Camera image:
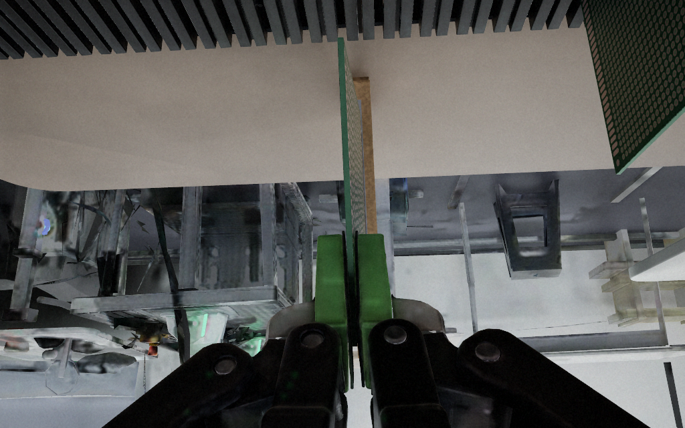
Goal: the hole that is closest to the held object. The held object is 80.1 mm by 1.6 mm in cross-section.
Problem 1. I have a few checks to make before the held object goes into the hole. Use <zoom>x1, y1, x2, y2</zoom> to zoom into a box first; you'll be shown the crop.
<zoom>160, 60, 520, 420</zoom>
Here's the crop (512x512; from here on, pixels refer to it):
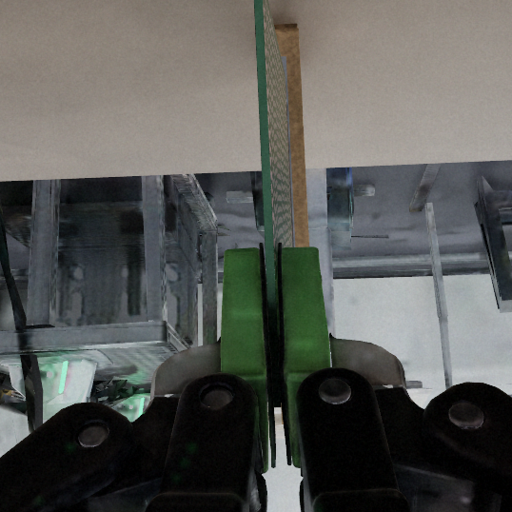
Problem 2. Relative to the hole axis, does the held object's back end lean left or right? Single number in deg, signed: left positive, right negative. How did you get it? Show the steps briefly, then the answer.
Leading end at [287, 195]
50 mm back along its center line: [281, 193]
If it were straight, that would be at [285, 184]
The difference has a component of 3.5 px left
At about 3.71 px/mm, that's 3.5 / 3.71 = 0.9 mm
Its back end leans asin(0.9 / 50) = 1° that way, so its leading end points right
Answer: 1
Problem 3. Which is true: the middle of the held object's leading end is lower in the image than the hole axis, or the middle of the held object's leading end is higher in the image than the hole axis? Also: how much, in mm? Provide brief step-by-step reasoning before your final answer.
Leading end at [287, 195], hole at [285, 207]
Gap along the axis ≈ 5.4 mm
Pushed straight in, it lands at [288, 196]
Its miss has a component of 11.2 px up in the image
Scale that way ≈ 2.95 px/mm
Offset = 11.2 / 2.95 = 3.8 mm
Answer: 3.8 mm higher
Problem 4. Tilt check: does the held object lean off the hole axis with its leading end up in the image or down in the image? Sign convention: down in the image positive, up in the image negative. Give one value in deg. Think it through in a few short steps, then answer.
Leading end at [287, 195]
50 mm back along its center line: [281, 193]
If it were straight, that would be at [285, 184]
The difference has a component of 8.6 px down in the image
At about 3.71 px/mm, that's 8.6 / 3.71 = 2.3 mm
Its back end leans asin(2.3 / 50) = 3° that way, so its leading end points up in the image
Answer: -3
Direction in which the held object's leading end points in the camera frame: [0.07, -0.02, 1.00]
